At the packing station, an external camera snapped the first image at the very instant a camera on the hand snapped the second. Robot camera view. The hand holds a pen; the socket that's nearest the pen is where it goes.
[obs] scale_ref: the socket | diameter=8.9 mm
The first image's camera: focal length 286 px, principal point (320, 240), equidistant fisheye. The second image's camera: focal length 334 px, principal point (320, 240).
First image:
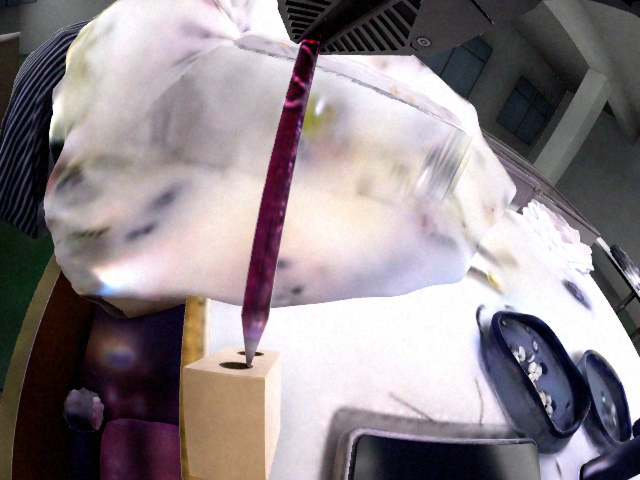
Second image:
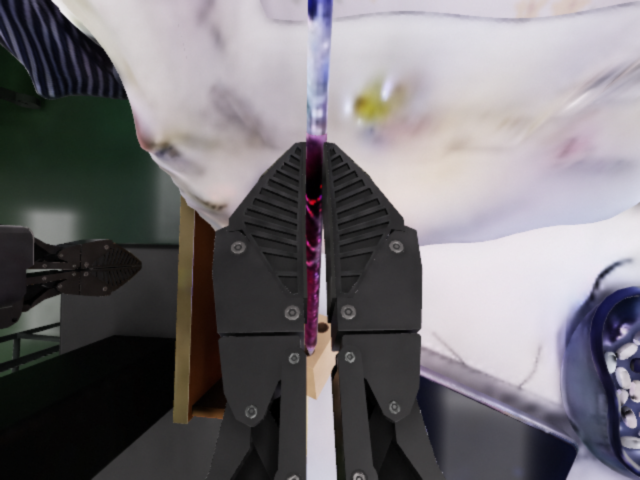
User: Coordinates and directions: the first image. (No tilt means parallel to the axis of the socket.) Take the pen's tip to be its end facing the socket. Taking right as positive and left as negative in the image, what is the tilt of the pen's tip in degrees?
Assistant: -6°
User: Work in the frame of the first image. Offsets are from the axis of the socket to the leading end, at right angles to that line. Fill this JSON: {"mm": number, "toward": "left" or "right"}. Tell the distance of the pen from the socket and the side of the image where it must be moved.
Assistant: {"mm": 3.7, "toward": "left"}
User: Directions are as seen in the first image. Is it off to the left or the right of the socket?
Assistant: right
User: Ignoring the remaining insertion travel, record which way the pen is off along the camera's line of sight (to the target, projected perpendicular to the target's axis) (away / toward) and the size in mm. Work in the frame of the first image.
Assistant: Toward, 4.3 mm
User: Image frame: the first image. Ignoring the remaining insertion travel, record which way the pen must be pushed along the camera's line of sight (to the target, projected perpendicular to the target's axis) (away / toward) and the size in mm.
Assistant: Away, 4.3 mm
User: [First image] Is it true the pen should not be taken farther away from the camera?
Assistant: No
